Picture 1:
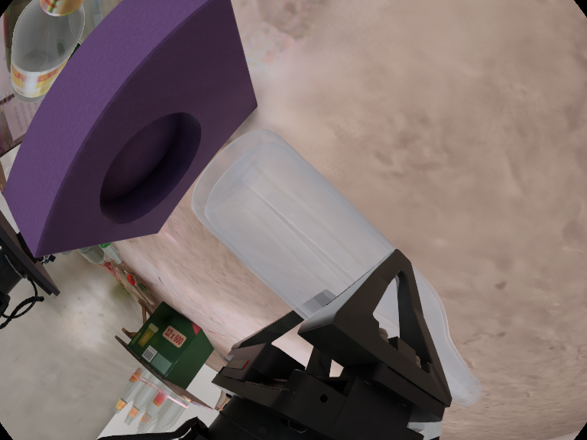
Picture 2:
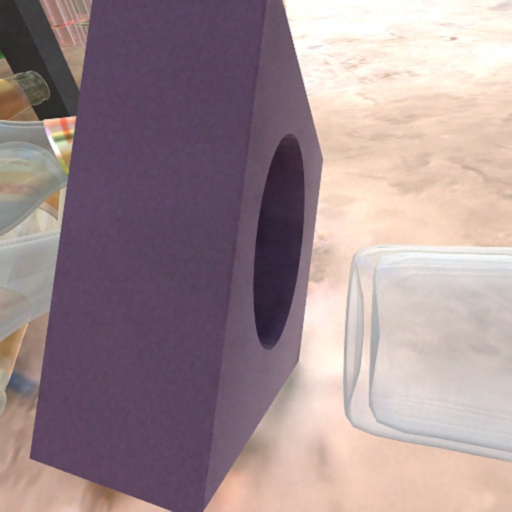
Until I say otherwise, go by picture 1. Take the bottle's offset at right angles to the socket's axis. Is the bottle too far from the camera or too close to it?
Too far from the camera, by 27.5 mm.
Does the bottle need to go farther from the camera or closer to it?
Closer to the camera, by 27.5 mm.
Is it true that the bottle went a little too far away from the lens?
Yes
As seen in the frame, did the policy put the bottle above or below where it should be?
Above
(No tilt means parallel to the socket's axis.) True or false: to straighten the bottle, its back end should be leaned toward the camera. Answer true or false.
false
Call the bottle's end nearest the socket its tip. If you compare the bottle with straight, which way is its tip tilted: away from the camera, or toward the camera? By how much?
Away from the camera, 4 degrees
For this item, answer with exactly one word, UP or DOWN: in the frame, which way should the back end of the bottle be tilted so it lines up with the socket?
UP
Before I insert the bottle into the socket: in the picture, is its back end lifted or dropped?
Dropped
